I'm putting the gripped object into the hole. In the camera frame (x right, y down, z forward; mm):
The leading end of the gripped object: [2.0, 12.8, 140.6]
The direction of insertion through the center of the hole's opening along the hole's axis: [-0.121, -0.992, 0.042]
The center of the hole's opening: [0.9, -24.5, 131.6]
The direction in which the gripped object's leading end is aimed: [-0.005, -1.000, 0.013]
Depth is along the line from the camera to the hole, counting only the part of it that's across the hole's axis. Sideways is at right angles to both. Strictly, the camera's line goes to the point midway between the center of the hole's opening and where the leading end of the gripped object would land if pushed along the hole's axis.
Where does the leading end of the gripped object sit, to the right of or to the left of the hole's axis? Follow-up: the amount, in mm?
3.7 mm left
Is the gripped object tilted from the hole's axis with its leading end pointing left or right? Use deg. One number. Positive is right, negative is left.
7
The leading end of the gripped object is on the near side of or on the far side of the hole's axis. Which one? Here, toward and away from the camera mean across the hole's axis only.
Far side
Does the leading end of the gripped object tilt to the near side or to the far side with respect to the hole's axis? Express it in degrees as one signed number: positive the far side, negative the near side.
-2
